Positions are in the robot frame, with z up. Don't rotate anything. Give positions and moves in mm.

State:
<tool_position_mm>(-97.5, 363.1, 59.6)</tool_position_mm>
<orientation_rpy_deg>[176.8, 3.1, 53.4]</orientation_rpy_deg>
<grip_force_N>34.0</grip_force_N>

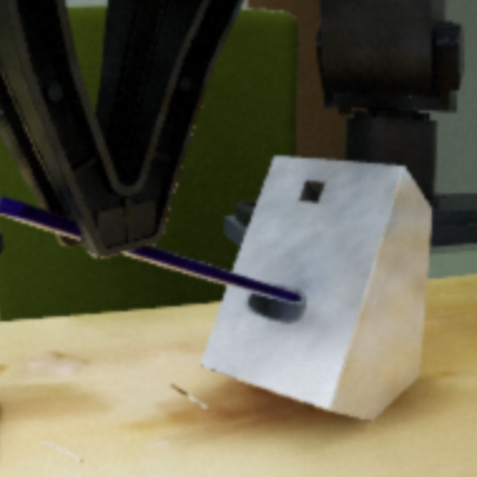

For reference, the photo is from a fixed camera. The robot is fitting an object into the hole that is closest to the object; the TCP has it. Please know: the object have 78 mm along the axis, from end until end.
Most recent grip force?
34.0 N
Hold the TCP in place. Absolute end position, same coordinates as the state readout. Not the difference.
(-97.5, 363.1, 59.6)
